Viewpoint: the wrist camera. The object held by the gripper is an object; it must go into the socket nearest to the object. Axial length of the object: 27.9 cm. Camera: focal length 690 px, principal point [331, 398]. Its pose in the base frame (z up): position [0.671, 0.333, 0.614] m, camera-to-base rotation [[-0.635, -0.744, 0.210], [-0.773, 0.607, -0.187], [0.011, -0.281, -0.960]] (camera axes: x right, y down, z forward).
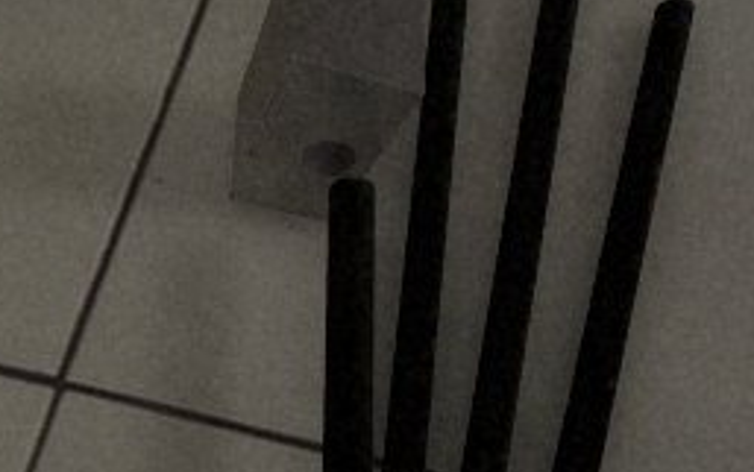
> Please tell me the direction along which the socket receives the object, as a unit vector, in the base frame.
[0.75, -0.66, 0.00]
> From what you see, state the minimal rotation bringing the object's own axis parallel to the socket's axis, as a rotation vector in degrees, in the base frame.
[0, 0, 0]
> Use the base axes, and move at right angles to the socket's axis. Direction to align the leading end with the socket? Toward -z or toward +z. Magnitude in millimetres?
0.3 mm -z
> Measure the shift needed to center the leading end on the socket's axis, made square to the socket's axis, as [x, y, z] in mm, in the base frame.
[6.1, 7.0, -0.3]
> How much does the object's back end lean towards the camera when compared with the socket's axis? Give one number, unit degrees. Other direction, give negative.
-1
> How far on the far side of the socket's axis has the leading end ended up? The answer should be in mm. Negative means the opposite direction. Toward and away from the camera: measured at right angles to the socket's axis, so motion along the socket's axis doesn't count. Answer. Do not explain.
-0.3
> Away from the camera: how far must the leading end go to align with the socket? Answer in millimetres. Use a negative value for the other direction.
0.3
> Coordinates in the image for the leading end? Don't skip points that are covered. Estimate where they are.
[352, 190]
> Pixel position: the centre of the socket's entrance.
[329, 158]
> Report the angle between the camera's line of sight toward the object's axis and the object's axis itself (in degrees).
57
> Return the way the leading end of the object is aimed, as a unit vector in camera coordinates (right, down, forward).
[0.02, -0.96, 0.27]
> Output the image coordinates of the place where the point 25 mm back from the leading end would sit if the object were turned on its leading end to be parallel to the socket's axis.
[351, 248]
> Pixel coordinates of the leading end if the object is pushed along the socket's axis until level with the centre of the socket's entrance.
[353, 158]
